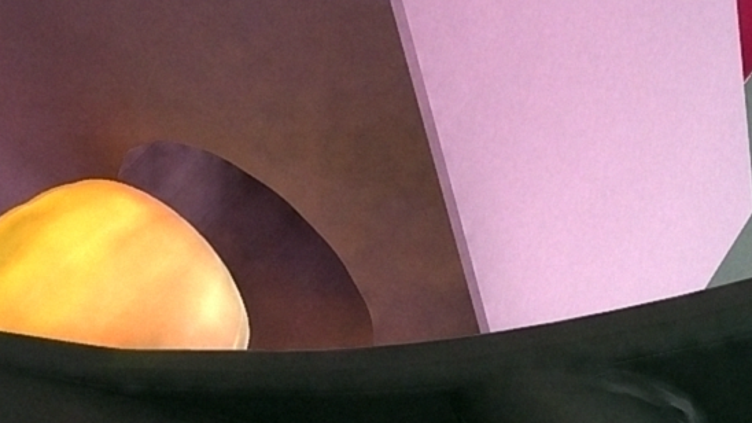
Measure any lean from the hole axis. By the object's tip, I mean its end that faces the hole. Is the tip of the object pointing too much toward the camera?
Yes

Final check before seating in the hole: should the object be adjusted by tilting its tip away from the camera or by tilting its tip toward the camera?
It should be adjusted by tilting its tip 13° away from the camera.

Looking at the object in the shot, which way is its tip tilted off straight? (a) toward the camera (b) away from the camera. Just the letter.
a

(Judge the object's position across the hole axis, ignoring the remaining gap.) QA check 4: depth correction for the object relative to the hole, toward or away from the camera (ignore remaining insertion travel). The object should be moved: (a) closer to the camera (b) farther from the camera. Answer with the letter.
b

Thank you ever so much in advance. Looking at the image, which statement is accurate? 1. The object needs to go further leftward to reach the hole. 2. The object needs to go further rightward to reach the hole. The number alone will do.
2

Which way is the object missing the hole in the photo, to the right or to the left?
It's missing it to the left.

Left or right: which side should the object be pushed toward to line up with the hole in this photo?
right
